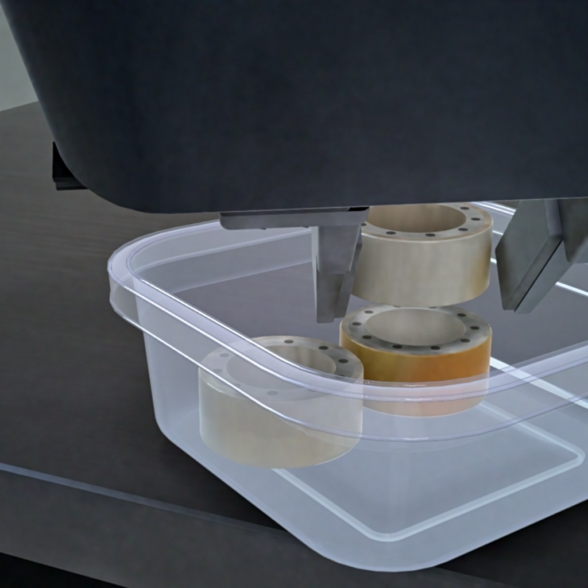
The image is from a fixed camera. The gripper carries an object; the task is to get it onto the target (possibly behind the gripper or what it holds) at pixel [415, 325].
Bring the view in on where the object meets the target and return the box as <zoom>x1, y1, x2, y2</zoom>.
<zoom>200, 140, 520, 460</zoom>
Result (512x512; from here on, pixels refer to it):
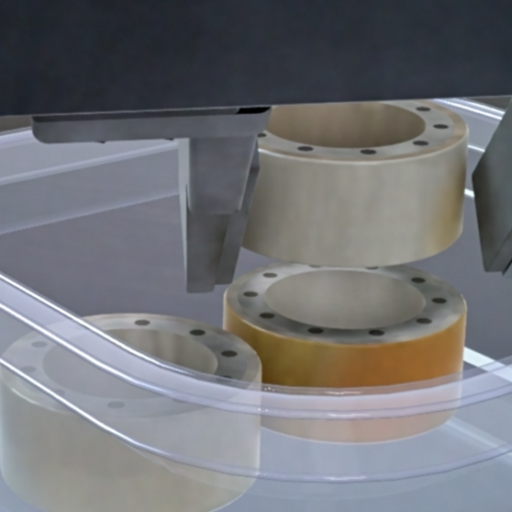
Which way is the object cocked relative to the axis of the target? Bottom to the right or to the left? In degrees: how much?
0°
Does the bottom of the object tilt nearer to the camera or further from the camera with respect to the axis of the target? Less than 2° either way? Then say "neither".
neither
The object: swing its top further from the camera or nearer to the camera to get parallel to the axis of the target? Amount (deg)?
further, 1°
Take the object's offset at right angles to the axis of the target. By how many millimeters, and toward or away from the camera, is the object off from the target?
1 mm away from the camera.
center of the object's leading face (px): [338, 223]
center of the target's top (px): [344, 297]
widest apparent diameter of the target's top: 244 px
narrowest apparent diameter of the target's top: 88 px
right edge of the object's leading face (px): [462, 228]
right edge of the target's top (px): [467, 302]
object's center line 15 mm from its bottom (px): [342, 138]
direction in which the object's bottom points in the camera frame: [0.00, 0.93, 0.36]
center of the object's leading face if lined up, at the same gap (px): [347, 226]
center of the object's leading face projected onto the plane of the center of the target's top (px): [335, 294]
